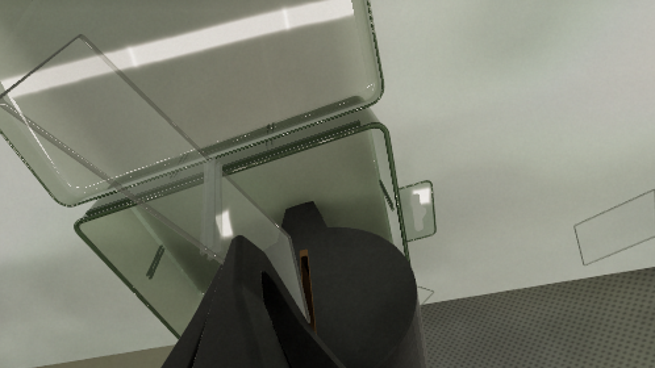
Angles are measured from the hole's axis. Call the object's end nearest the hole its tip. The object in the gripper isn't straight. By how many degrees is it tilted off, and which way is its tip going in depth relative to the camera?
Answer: 5°, tip away from the camera
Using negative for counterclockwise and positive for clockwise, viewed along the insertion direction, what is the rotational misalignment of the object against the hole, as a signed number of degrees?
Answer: -4°
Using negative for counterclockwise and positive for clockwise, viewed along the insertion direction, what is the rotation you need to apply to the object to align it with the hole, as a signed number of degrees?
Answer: +4°
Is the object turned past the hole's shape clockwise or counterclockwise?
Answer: counterclockwise
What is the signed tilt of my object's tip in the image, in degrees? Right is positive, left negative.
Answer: 17°
